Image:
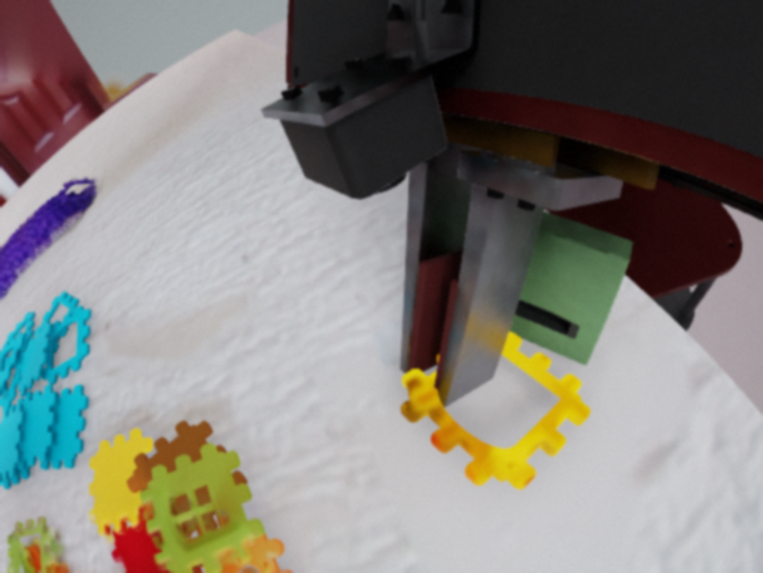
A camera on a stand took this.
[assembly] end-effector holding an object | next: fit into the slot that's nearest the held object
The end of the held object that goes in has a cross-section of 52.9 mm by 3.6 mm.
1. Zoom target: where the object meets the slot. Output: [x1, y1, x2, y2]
[320, 150, 720, 550]
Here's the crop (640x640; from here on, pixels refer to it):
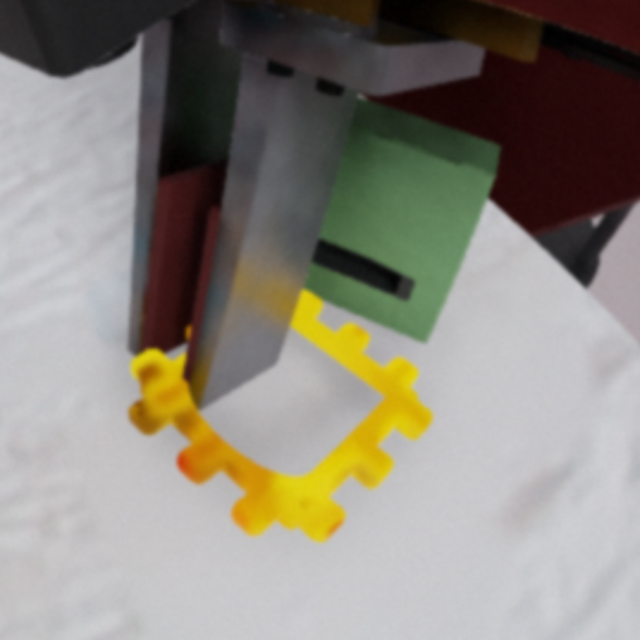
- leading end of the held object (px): (360,331)
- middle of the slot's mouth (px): (287,239)
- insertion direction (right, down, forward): [0.60, -0.46, 0.66]
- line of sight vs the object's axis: 47°
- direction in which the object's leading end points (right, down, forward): [0.79, -0.38, 0.47]
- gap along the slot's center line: 6.5 mm
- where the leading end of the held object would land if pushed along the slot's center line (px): (368,314)
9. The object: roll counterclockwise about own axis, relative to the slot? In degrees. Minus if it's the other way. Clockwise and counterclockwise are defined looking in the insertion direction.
0
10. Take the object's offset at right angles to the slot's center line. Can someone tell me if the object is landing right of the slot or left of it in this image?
It's landing right of it.
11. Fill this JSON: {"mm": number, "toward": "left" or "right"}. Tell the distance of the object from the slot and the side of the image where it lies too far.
{"mm": 25.5, "toward": "right"}
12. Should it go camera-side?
Yes.
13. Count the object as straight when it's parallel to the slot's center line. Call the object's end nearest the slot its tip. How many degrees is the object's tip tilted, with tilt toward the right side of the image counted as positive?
15°
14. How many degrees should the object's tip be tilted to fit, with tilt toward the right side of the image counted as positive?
-15°
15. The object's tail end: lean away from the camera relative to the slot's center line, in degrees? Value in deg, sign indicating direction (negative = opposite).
6
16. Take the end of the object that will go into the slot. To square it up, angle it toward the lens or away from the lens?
Away from the lens
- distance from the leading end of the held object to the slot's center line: 26.3 mm
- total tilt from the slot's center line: 16°
